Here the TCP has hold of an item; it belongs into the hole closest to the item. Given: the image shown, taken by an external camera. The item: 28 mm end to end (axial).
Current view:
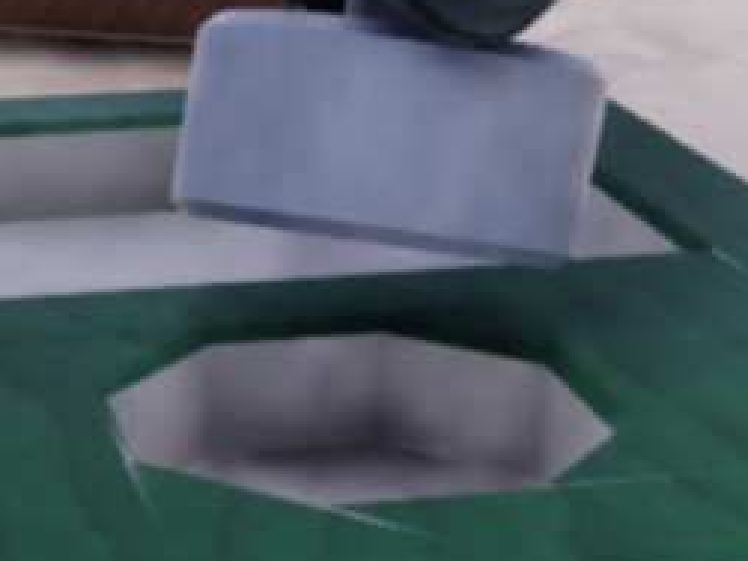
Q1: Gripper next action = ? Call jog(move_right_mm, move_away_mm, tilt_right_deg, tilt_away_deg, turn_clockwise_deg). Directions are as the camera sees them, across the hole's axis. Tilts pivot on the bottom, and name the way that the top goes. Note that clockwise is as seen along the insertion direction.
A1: jog(-0.4, -11.0, -7, -17, 0)
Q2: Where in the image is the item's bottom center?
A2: (367, 242)
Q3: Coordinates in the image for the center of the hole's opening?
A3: (353, 400)
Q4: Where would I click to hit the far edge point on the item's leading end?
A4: (360, 240)
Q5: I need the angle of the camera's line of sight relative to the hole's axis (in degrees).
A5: 69 deg
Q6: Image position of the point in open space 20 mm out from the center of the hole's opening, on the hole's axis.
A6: (370, 70)
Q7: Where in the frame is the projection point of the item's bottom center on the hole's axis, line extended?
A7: (359, 295)
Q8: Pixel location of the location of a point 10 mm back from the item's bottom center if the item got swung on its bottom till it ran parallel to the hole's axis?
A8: (375, 85)
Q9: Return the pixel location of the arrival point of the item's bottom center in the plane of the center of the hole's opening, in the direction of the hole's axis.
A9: (362, 340)
